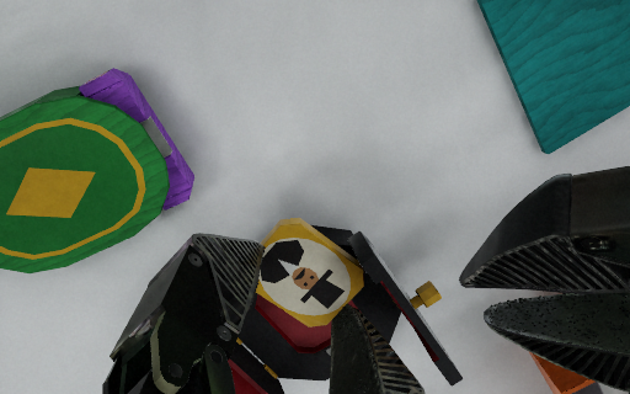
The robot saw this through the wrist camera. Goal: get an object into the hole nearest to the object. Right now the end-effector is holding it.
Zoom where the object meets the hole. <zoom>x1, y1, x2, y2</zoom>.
<zoom>100, 4, 490, 394</zoom>
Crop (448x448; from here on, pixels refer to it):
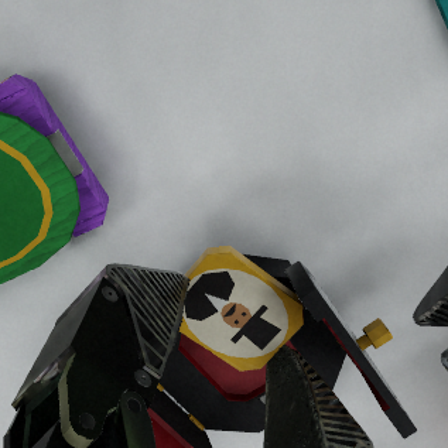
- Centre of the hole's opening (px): (242, 354)
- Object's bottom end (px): (234, 305)
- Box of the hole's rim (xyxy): [179, 302, 302, 401]
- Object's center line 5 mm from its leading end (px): (235, 312)
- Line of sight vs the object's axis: 29 degrees
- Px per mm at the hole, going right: 2.3
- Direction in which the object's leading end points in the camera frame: [-0.07, -0.34, 0.94]
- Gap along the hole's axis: 4 mm
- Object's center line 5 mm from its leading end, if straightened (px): (235, 313)
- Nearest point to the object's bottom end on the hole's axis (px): (243, 361)
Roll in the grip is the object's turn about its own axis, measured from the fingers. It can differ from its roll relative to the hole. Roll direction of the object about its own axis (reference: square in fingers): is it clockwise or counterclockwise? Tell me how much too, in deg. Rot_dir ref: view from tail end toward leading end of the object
Counterclockwise, 1 degree
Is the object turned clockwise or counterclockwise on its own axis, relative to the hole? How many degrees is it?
Counterclockwise, 17 degrees
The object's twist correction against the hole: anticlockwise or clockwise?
The twist correction is clockwise.
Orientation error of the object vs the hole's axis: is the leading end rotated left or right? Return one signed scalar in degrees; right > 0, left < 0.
2
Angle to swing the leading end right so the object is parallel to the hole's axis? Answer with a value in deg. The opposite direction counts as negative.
-2
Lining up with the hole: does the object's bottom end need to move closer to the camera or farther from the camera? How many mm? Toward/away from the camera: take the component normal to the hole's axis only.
Farther, 29 mm
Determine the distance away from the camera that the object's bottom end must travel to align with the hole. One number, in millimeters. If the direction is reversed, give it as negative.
29
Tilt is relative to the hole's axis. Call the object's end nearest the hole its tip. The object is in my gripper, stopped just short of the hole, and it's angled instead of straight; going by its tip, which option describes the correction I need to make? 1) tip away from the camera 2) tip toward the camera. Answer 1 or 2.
2
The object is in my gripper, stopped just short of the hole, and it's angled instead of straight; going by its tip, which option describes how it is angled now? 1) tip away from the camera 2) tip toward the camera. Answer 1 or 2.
1
